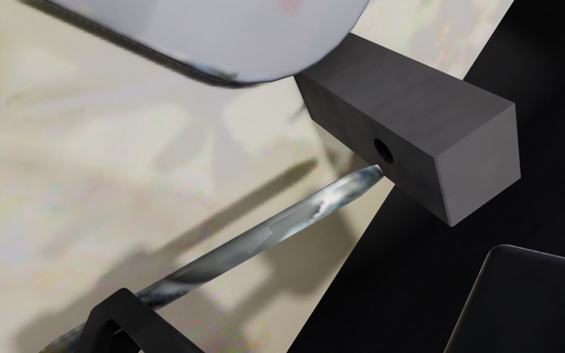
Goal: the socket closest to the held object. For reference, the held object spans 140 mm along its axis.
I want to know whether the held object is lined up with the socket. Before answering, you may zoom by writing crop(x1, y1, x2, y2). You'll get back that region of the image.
crop(270, 110, 430, 270)
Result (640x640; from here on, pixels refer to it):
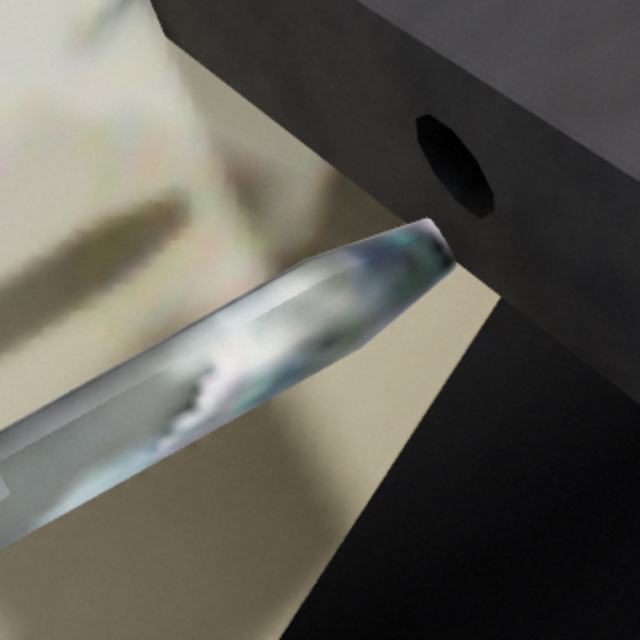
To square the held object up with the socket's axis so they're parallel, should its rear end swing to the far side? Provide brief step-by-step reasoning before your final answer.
If it were straight, the held object would be seen about 72° from end-on
It's seen about 83° from end-on
Its rear end leans 83 - 72 = 11° to the far side, so its leading end points to the near side
So: no
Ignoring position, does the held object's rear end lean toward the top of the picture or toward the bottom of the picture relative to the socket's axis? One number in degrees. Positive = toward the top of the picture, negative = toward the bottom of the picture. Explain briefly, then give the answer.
Leading end at x=442, y=242
30 mm back along its center line: x=141, y=410
If it were straight, that would be at x=159, y=434
The difference has a component of 29.8 px toward the top of the picture
At about 11.63 px/mm, that's 29.8 / 11.63 = 2.6 mm
Its rear end leans asin(2.6 / 30) = 5° that way, so its leading end points toward the bottom of the picture
So: 5
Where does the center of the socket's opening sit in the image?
x=454, y=166
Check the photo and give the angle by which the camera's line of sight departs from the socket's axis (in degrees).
71
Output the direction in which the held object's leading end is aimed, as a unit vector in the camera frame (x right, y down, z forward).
[0.87, -0.49, -0.05]
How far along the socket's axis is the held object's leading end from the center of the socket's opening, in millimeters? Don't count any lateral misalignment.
4.9 mm
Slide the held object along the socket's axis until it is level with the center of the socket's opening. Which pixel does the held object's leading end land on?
x=487, y=212
